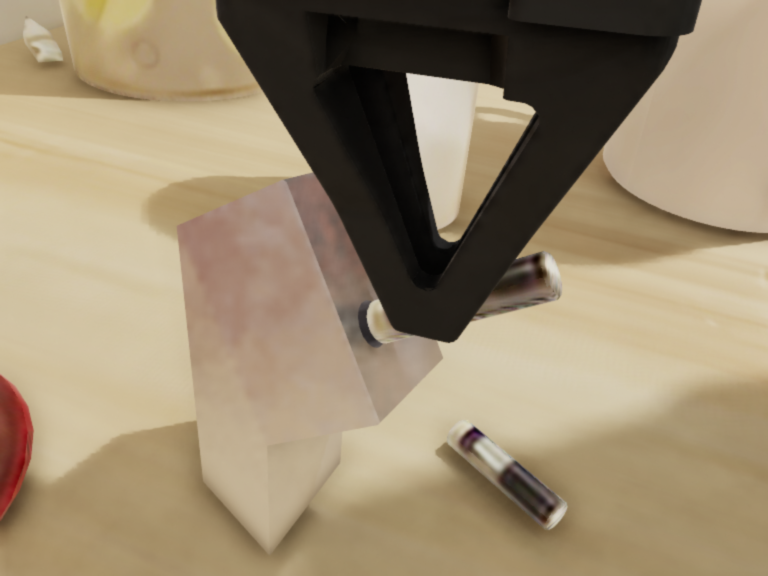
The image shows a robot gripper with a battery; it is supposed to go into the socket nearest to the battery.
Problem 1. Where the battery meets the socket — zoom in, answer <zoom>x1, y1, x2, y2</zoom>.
<zoom>320, 260, 420, 360</zoom>
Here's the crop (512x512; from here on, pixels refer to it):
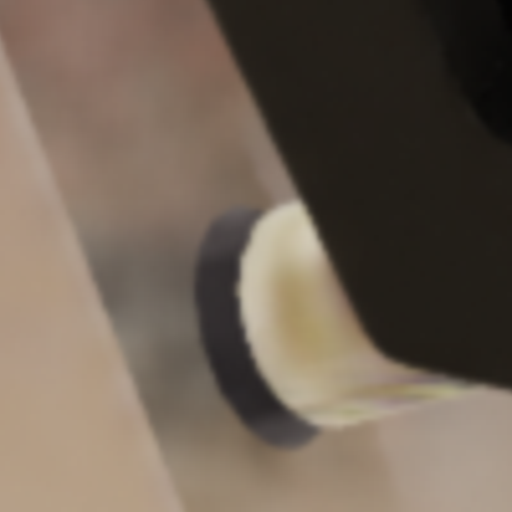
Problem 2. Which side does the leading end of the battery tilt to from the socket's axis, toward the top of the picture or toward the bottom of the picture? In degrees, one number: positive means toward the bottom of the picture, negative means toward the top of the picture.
0
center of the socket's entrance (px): (267, 327)
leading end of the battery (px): (280, 324)
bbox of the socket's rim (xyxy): [194, 206, 336, 448]
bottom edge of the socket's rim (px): (300, 449)
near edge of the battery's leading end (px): (222, 340)
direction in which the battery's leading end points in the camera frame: [-0.83, 0.25, 0.49]
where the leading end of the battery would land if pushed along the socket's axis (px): (275, 325)
